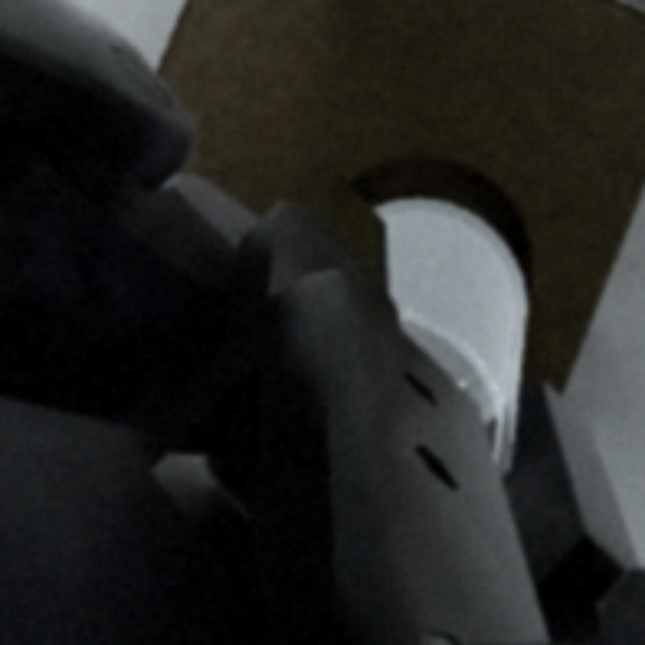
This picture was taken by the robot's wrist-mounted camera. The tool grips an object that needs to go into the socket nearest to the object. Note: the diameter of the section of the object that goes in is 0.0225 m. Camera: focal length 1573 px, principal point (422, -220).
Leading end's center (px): (422, 298)
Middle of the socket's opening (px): (421, 268)
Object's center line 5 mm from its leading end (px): (416, 317)
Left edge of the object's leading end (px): (319, 293)
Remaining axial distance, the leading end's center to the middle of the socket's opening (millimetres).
Unclear from nearly end-on: probably 1 to 21 mm. A side view would settle it.
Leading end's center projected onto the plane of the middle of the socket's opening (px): (422, 265)
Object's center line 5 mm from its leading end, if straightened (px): (422, 310)
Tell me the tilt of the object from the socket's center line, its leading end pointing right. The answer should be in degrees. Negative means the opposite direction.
7
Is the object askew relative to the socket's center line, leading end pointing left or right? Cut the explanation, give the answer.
Right
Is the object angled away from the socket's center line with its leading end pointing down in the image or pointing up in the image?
Up
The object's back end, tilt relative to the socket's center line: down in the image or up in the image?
Down
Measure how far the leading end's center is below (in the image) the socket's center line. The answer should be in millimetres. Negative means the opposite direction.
0
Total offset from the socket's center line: 0 mm
